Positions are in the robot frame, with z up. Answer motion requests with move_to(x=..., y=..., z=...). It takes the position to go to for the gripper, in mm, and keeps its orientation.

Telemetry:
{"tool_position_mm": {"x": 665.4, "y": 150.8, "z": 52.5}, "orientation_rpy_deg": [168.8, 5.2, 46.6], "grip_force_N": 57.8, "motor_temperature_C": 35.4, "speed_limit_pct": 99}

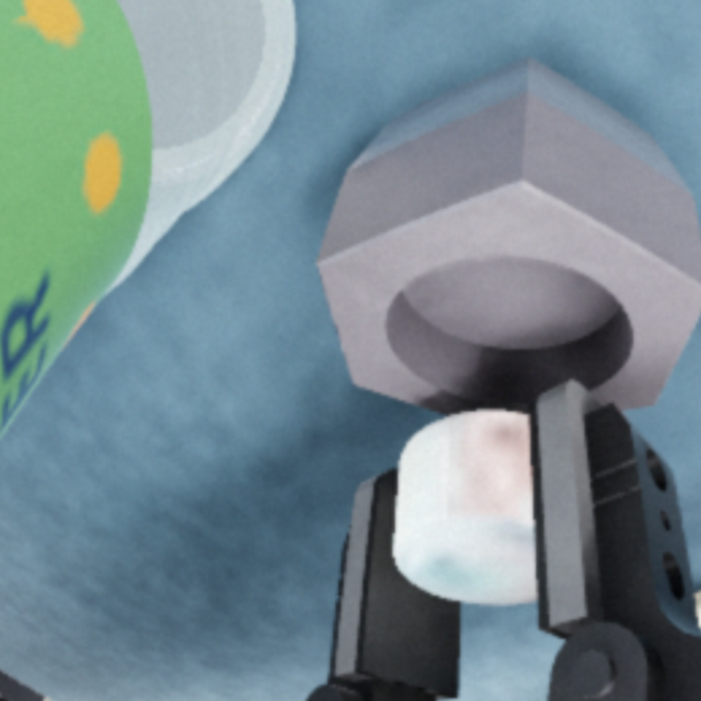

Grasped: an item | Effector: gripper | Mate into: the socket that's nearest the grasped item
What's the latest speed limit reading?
99%
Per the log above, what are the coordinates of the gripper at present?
{"x": 665.4, "y": 150.8, "z": 52.5}
